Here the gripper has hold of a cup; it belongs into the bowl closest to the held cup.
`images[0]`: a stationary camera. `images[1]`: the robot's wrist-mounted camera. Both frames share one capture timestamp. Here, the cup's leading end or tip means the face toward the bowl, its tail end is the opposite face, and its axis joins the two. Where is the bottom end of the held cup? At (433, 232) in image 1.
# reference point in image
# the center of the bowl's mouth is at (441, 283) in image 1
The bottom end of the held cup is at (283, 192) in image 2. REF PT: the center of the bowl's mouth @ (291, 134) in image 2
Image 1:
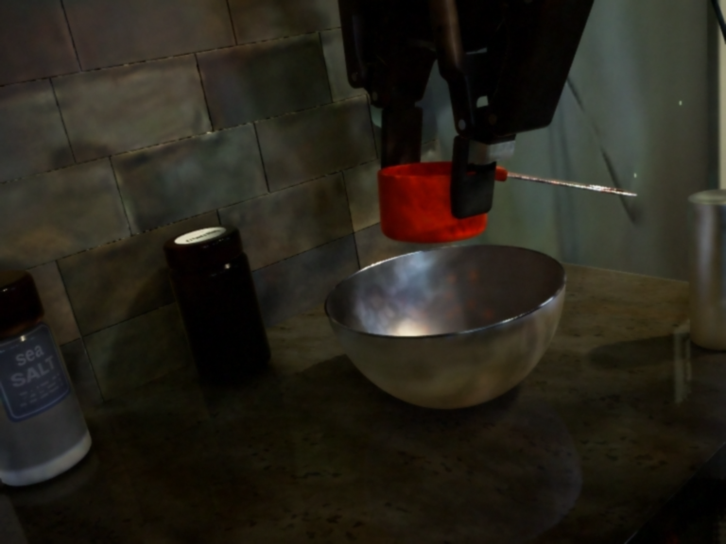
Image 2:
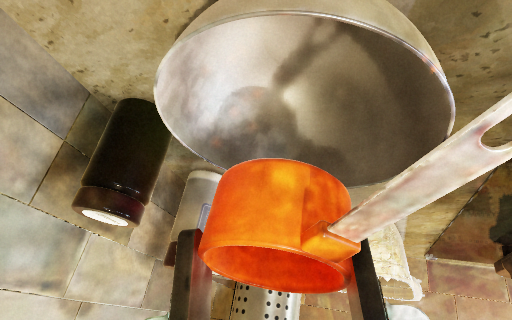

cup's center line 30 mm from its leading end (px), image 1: (431, 172)
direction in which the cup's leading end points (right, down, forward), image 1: [0.06, 0.96, 0.27]
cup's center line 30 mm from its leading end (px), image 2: (272, 267)
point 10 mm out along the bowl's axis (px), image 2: (288, 154)
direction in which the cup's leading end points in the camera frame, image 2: [0.18, -0.81, 0.56]
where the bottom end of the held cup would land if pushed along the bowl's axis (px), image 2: (291, 134)
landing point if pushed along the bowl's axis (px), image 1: (441, 283)

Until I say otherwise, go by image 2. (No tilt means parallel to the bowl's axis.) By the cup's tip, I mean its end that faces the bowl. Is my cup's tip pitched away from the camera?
Yes.

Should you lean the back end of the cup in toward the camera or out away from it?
away

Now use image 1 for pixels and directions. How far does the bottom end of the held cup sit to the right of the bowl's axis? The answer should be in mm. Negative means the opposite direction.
0
